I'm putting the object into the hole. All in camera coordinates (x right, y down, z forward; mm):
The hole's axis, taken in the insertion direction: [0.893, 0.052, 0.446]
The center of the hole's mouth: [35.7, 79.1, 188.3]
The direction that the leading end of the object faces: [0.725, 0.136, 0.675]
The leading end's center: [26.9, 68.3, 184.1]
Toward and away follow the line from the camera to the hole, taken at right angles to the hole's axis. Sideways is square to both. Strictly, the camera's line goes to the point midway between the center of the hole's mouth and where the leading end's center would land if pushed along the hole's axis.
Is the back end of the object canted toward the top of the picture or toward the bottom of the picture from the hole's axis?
Down
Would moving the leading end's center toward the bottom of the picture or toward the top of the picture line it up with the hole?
Down
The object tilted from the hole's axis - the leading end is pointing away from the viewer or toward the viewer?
Away
